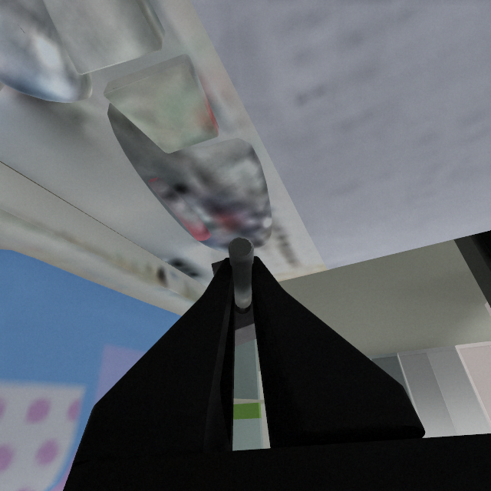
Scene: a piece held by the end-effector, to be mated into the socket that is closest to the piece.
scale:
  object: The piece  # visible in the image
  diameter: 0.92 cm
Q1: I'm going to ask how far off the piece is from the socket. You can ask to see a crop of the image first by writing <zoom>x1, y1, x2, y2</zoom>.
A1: <zoom>190, 260, 290, 360</zoom>
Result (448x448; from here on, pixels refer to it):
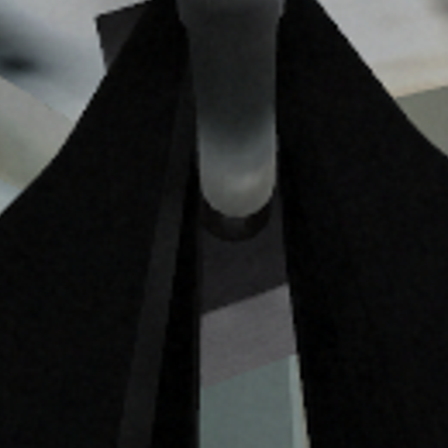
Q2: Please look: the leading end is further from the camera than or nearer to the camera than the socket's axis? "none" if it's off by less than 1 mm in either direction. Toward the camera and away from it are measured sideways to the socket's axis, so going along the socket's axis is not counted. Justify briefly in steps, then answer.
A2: Leading end at (237, 182), socket at (234, 205)
Gap along the axis ≈ 15.3 mm
Pushed straight in, it lands at (237, 222)
Its miss has a component of 17.8 px nearer to the camera
Scale that way ≈ 7.12 px/mm
Offset = 17.8 / 7.12 = 2.5 mm
Answer: Nearer
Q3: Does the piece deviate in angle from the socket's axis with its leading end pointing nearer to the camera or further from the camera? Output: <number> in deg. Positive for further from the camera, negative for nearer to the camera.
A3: 4
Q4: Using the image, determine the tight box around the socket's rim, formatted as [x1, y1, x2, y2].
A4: [197, 169, 271, 242]
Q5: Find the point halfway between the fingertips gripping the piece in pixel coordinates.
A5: (232, 33)
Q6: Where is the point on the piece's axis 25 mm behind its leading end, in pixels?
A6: (234, 115)
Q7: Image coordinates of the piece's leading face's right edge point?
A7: (274, 182)
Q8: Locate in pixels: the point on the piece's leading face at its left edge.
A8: (200, 183)
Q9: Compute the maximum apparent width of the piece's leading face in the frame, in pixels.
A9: 73
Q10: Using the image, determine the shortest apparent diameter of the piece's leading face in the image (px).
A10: 70
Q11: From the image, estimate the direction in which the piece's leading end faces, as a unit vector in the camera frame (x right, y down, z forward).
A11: [0.00, 0.47, 0.88]
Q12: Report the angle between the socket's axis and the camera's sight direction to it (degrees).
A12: 19
